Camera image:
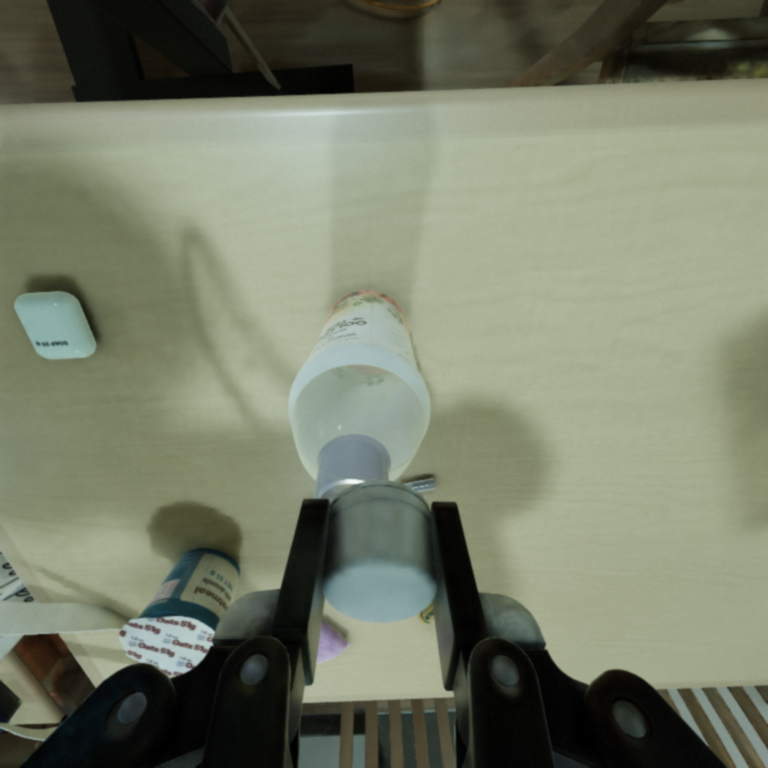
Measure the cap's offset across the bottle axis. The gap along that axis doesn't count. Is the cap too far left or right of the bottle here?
right

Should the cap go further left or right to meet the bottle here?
left

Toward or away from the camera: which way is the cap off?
Toward the camera

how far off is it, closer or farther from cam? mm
closer, 1.9 mm

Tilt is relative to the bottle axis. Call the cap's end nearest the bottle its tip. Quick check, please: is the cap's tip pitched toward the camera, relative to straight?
Yes

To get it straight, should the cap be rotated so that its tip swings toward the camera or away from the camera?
Away from the camera

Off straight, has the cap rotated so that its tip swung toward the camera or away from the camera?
Toward the camera
